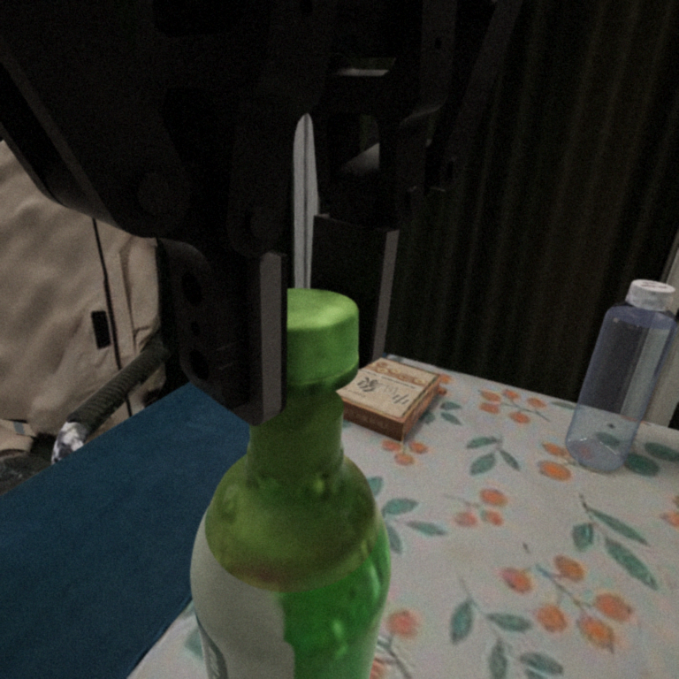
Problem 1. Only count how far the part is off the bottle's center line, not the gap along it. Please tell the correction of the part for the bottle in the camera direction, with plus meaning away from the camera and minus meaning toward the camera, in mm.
+2 mm
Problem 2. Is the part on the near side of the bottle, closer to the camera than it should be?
Yes
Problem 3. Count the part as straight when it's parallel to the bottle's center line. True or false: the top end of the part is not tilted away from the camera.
False
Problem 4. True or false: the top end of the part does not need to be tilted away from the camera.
True
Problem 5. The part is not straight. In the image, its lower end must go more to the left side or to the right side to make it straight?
left
